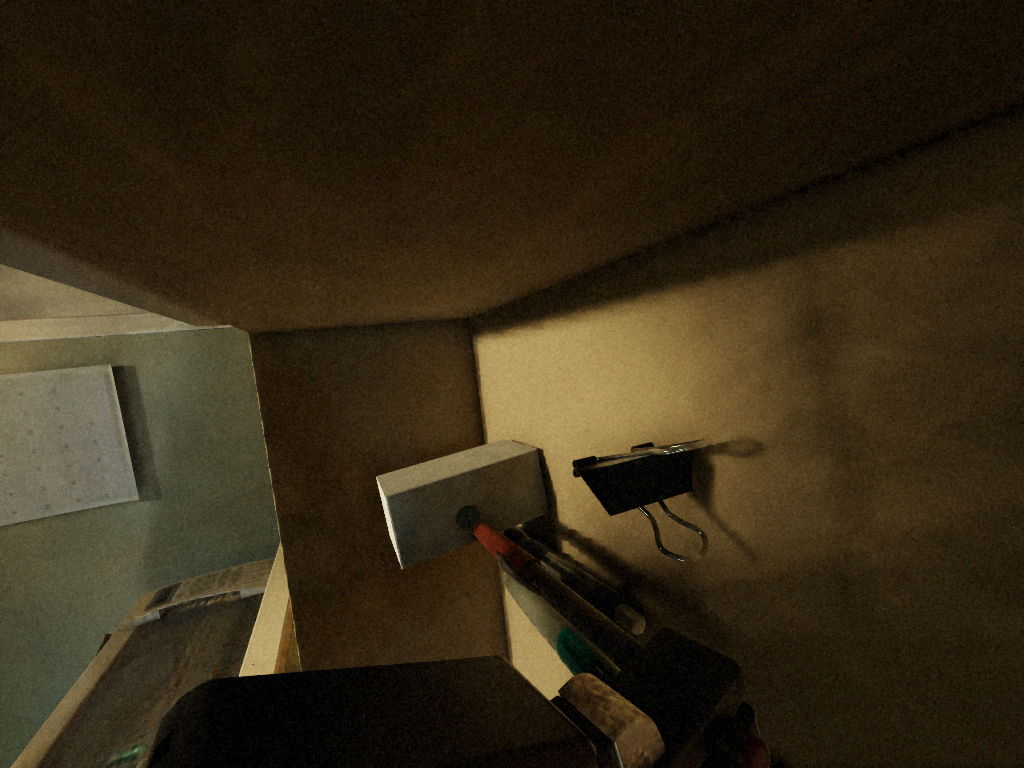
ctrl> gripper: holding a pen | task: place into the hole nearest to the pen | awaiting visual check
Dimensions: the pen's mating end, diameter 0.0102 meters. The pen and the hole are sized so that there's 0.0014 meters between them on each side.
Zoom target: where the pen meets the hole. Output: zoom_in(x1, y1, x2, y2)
zoom_in(430, 480, 530, 580)
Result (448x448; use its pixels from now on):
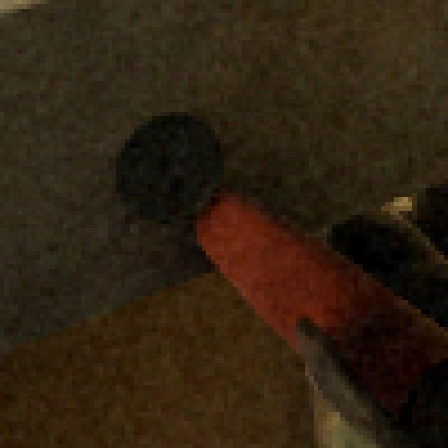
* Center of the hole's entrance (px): (170, 169)
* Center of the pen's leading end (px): (225, 221)
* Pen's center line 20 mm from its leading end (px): (294, 279)
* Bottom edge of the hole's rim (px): (170, 225)
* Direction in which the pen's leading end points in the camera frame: [-0.44, 0.00, 0.90]
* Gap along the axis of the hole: 1.8 mm
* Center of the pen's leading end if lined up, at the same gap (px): (174, 173)
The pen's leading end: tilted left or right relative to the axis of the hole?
Left
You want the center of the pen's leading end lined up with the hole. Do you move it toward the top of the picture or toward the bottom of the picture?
Up
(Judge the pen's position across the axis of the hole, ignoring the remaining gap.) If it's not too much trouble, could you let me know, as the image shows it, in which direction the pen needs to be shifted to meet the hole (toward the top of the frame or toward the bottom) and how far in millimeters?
Toward the top of the frame, 6.3 mm
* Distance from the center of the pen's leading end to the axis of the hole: 8.8 mm
